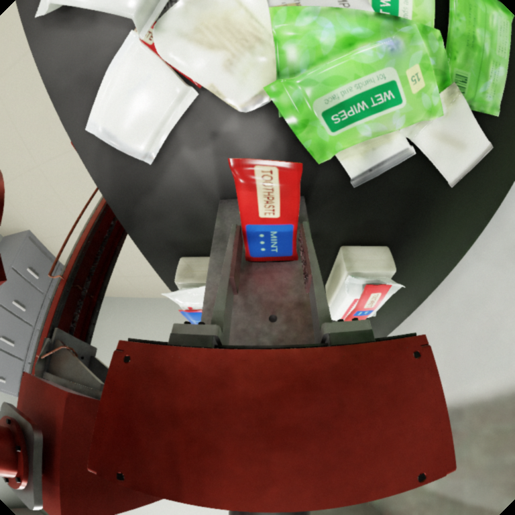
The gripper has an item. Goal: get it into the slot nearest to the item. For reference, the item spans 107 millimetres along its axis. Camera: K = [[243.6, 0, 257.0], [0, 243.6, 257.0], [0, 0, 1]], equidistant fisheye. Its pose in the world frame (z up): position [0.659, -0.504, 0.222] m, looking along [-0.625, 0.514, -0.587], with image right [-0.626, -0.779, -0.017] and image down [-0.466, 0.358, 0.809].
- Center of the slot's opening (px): (271, 259)
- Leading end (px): (271, 260)
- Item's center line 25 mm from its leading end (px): (270, 243)
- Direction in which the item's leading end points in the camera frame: [0.09, 0.59, 0.80]
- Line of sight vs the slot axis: 36 deg
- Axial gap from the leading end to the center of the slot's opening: 1.5 mm
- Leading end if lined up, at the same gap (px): (271, 258)
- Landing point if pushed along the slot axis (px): (271, 261)
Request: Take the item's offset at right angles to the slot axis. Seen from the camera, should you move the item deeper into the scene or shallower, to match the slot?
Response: Deeper
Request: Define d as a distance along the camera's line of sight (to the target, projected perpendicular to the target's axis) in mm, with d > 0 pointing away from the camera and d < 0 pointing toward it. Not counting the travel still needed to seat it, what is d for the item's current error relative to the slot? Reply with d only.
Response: -2.4
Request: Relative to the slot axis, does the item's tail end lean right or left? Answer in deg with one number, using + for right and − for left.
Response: -1
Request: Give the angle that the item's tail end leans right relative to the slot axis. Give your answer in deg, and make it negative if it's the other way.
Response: -1
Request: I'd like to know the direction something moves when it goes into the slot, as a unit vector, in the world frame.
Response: [-0.83, 0.56, 0.00]
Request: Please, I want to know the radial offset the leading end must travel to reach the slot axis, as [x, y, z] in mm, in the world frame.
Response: [0.0, 0.0, -2.4]
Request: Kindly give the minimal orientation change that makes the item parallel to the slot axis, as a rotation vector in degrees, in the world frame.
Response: [0, 0, -1]
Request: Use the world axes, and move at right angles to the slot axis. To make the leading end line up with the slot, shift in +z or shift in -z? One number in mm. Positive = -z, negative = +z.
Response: 2.4
